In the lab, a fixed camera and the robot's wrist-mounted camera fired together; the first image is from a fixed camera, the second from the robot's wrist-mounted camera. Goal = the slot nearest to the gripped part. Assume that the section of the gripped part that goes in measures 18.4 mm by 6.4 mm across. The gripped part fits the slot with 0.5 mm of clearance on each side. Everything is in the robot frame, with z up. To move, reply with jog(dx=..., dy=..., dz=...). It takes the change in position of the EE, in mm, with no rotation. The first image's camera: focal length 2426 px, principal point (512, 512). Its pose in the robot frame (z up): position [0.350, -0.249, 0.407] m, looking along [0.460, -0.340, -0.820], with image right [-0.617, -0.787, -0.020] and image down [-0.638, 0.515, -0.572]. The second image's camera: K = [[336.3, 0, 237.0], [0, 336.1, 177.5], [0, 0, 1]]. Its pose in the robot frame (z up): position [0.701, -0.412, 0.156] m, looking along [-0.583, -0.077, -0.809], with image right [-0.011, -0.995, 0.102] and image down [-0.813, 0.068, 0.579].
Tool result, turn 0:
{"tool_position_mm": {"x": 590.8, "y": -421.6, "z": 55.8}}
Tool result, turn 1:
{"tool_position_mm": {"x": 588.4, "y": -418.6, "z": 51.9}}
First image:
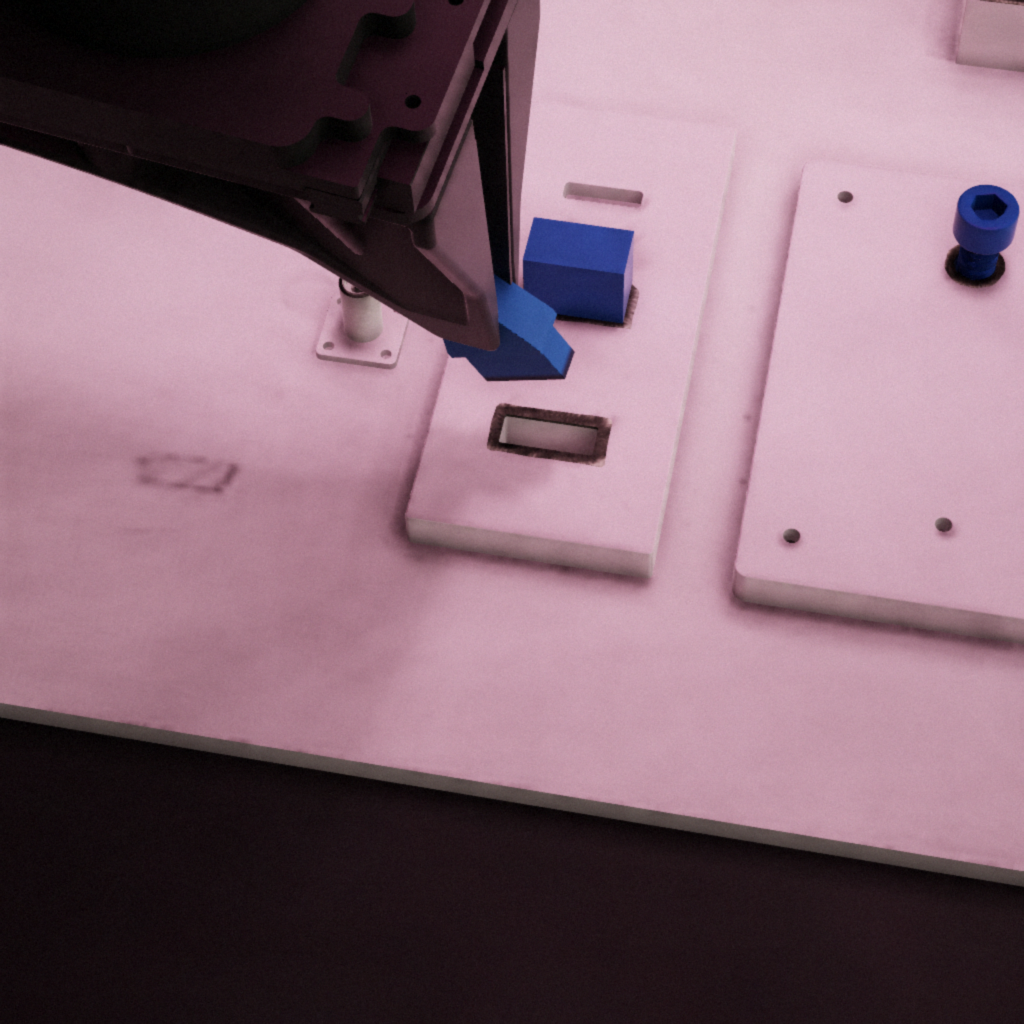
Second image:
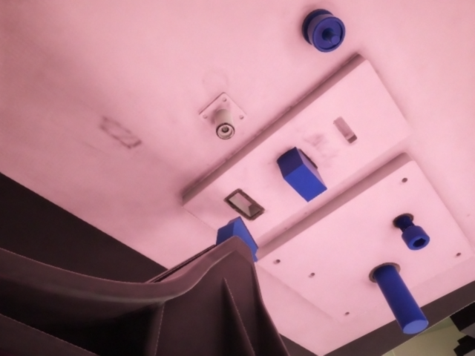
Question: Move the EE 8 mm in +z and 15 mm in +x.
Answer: jog(dx=15.0, dy=0.0, dz=8.0)
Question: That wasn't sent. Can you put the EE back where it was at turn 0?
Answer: jog(dx=2.4, dy=-3.0, dz=3.9)
